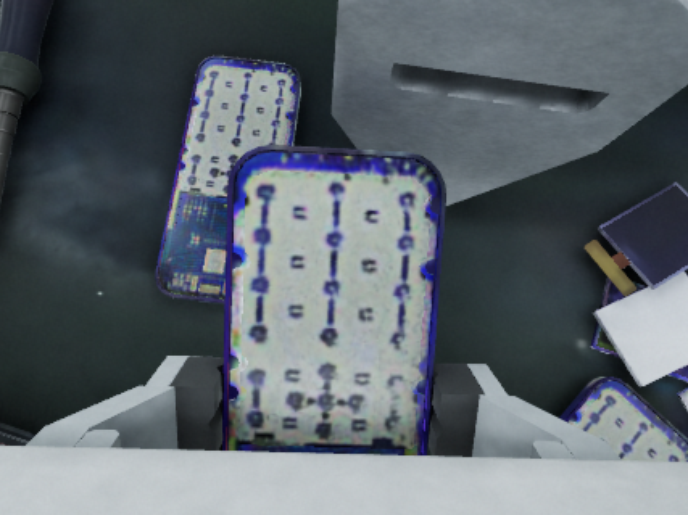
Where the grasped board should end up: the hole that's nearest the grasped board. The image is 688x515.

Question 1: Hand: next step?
Tilt the grasped board's back end 20.3° toward the camera, pivoting on its leading end. Shift the grasped board 34.3 mm right and 5.1 mm away from the camera. Then slide it straight in.
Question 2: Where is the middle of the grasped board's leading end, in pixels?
(338, 149)
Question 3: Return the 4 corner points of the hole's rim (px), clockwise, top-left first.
(393, 62), (610, 93), (586, 115), (387, 87)
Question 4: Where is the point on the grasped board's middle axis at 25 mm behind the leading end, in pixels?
(333, 258)
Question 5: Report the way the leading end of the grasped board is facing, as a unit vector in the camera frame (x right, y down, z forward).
[0.05, -0.99, -0.12]
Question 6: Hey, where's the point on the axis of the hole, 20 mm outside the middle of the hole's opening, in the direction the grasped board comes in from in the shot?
(489, 167)
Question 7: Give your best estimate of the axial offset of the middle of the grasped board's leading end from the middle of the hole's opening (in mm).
20.4
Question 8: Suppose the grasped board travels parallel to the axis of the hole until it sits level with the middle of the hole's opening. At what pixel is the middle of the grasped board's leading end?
(349, 71)
